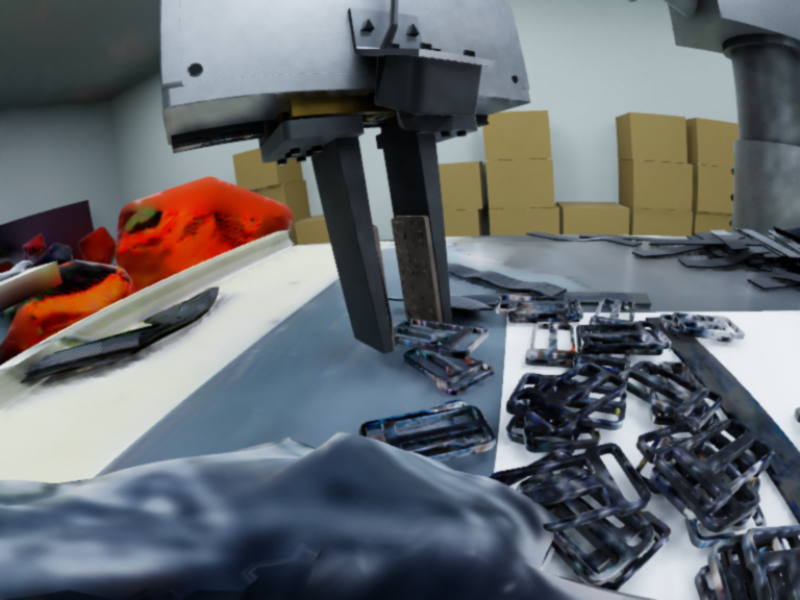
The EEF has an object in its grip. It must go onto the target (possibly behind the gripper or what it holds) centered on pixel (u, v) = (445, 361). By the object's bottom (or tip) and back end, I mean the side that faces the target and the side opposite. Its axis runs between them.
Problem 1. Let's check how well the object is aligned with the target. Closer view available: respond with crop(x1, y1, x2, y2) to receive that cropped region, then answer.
crop(320, 220, 540, 440)
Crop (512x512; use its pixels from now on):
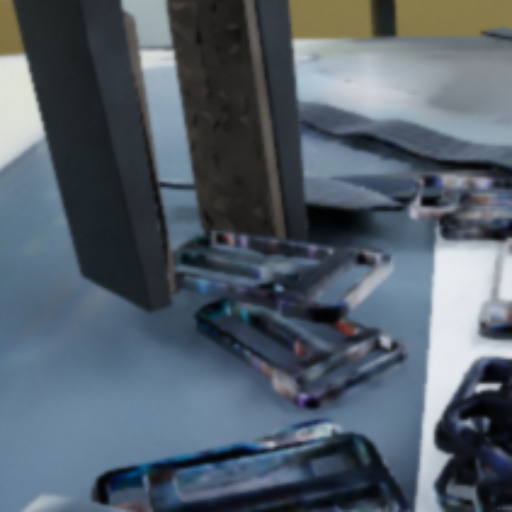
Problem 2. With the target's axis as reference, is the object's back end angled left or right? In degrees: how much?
Left, 1°
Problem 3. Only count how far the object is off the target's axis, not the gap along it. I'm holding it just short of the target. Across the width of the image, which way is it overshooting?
To the left.
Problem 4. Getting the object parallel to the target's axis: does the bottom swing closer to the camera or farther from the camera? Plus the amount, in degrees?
Farther, 1°
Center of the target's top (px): (292,330)
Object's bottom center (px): (267,275)
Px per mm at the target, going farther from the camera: 3.0
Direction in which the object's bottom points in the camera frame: [0.12, 0.94, 0.32]
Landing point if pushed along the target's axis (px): (271,331)
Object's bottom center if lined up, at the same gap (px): (288,273)
